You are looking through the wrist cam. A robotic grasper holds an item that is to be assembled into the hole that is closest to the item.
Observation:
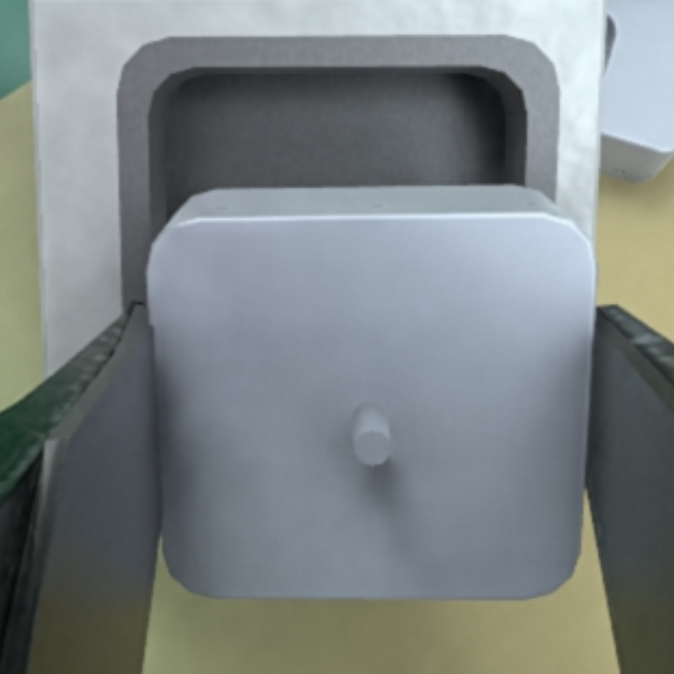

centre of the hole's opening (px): (335, 247)
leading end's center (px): (364, 365)
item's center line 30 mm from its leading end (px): (372, 445)
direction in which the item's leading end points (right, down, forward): [0.05, -0.28, 0.96]
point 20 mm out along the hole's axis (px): (338, 262)

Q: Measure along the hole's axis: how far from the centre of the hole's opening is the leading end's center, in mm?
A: Unclear from nearly end-on: probably 6 to 23 mm. A look from the side would help.
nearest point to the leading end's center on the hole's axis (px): (336, 253)

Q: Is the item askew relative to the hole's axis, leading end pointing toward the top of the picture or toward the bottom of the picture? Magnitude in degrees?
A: up, 6°

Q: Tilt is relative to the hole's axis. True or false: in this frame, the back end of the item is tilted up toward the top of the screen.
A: False

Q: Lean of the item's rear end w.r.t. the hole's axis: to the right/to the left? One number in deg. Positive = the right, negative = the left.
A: -1

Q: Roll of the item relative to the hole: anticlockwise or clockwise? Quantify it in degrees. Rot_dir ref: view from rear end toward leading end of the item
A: anticlockwise, 1°

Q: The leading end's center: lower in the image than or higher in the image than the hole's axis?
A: lower

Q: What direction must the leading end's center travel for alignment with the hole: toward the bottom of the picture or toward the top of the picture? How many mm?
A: up, 16.3 mm
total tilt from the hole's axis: 6°
